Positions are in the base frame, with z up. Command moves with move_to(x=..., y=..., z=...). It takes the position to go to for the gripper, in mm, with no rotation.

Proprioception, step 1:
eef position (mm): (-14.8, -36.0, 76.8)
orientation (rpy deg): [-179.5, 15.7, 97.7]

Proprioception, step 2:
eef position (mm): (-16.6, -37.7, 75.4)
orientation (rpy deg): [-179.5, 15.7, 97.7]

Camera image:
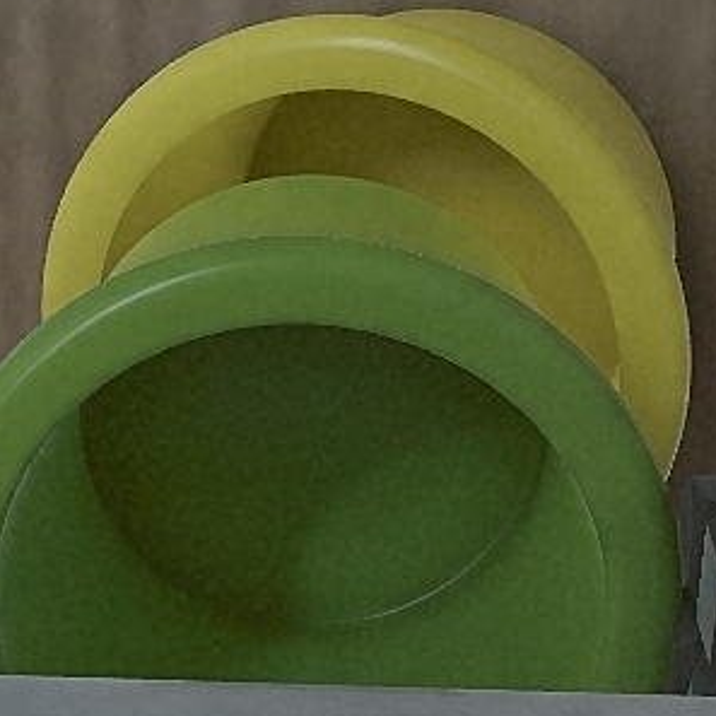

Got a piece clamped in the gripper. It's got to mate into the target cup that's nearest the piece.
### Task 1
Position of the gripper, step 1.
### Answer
(-14.8, -36.0, 76.8)
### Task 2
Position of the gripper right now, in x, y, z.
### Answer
(-16.6, -37.7, 75.4)
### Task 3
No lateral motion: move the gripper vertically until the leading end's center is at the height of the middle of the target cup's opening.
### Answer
move_to(x=-16.6, y=-37.7, z=67.7)
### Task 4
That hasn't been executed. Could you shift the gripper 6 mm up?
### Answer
move_to(x=-16.6, y=-37.7, z=81.4)
